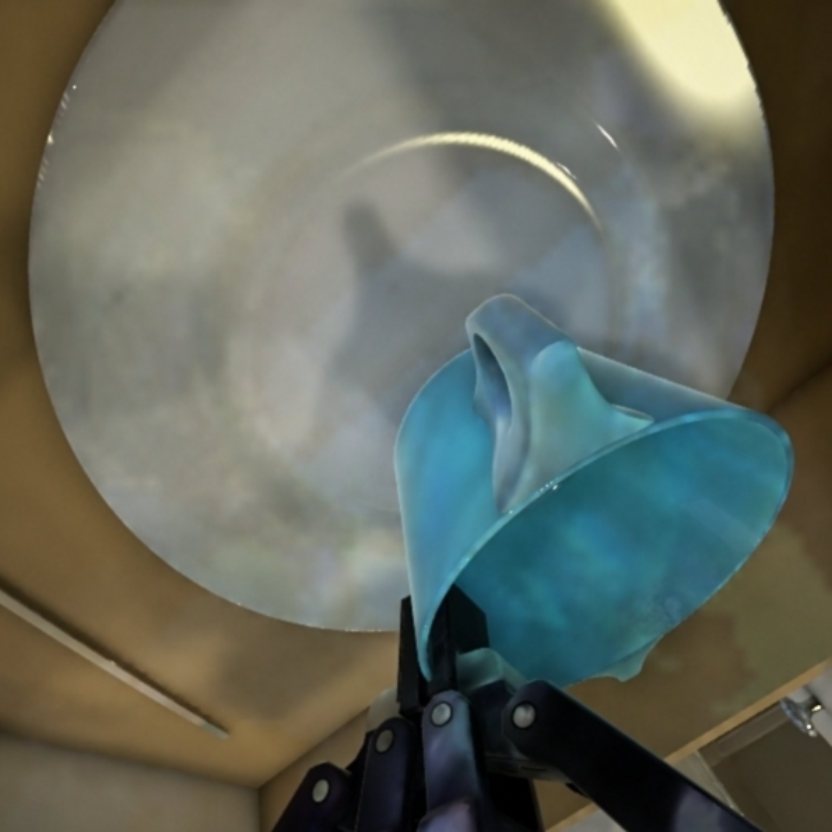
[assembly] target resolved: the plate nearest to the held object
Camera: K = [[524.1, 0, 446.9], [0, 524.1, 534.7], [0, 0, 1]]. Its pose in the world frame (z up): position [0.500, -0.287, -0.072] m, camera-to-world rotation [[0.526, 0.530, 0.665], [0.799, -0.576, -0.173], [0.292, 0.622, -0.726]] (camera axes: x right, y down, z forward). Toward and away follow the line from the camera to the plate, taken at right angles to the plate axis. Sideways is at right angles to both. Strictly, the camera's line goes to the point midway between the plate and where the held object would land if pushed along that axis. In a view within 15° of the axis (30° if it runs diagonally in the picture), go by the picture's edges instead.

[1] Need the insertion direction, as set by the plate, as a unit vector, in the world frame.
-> [0.00, 0.00, -1.00]
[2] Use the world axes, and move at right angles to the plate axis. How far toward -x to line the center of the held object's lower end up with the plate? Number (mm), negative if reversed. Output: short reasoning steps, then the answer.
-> Move to the right ≈ -2.3 mm, along [0.00, 1.00, 0.00]
Move further from the camera ≈ -9.6 mm, along [1.00, 0.00, 0.00]
x: -2.3 × 0.0 + -9.6 × 1.0 = -9.6 mm
Answer: 9.6
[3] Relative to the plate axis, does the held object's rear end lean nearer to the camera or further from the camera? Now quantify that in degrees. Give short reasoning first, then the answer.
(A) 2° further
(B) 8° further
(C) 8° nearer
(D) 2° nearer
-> If it were straight, the held object would be seen about 37° from end-on
It's seen about 45° from end-on
Its rear end leans 45 - 37 = 8° further from the camera, so its leading end points nearer to the camera
Answer: B
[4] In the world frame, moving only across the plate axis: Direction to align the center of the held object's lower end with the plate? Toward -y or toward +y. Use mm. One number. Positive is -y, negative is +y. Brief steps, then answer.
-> Move to the right ≈ -2.3 mm, along [0.00, 1.00, 0.00]
Move further from the camera ≈ -9.6 mm, along [1.00, 0.00, 0.00]
y: -2.3 × 1.0 + -9.6 × 0.0 = -2.3 mm
Answer: 2.3
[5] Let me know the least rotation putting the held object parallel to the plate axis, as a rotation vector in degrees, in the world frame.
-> [1, -8, 0]
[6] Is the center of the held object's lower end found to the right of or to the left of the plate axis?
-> Right
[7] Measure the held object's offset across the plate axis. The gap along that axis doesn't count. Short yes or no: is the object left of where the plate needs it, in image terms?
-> No
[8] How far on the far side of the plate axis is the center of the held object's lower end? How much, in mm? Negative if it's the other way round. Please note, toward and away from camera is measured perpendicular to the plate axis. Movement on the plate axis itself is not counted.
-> 9.6
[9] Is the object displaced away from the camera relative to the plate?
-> Yes
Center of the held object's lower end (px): (493, 434)
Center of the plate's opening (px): (466, 409)
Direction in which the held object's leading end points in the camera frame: [-0.38, -0.68, 0.62]
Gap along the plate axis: 5.8 mm
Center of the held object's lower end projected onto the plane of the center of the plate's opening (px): (487, 425)
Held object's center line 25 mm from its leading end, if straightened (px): (524, 476)
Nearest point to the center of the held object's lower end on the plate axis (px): (472, 418)
